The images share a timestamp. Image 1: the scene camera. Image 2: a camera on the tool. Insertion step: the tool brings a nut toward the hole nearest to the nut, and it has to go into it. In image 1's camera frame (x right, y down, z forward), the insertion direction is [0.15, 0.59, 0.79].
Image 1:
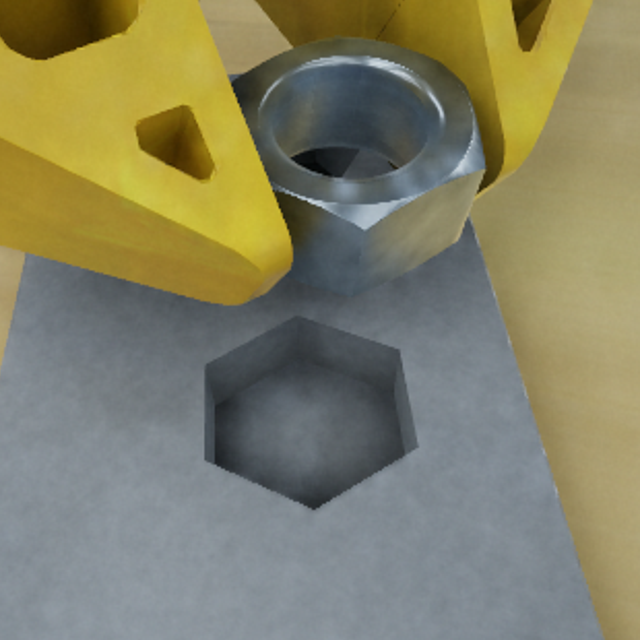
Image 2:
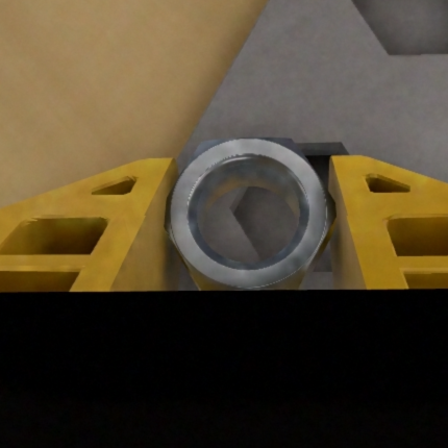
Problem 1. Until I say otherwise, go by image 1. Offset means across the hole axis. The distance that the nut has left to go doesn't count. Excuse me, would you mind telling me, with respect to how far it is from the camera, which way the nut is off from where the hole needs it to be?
Too far from the camera
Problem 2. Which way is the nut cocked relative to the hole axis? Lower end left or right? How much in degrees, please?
Left, 5 deg
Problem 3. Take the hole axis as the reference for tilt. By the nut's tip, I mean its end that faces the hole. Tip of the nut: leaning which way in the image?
Left
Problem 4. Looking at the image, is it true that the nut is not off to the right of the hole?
No
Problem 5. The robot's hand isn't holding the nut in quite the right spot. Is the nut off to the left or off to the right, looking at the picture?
It's off to the right.
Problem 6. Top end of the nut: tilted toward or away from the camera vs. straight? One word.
toward
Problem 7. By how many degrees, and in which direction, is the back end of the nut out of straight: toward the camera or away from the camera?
6°, toward the camera
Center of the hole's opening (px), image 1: (304, 403)
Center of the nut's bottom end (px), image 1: (337, 203)
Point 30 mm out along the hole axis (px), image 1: (294, 207)
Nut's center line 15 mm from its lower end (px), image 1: (355, 82)
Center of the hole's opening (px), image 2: (305, 206)
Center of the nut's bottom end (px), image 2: (250, 234)
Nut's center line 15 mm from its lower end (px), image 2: (246, 202)
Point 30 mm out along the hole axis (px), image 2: (319, 168)
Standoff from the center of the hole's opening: 20 mm
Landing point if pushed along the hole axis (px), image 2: (251, 250)
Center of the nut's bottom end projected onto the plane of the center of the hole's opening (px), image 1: (336, 324)
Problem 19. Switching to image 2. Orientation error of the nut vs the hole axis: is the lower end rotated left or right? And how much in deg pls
Right, 1 deg
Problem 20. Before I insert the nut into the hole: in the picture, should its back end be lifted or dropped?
Dropped
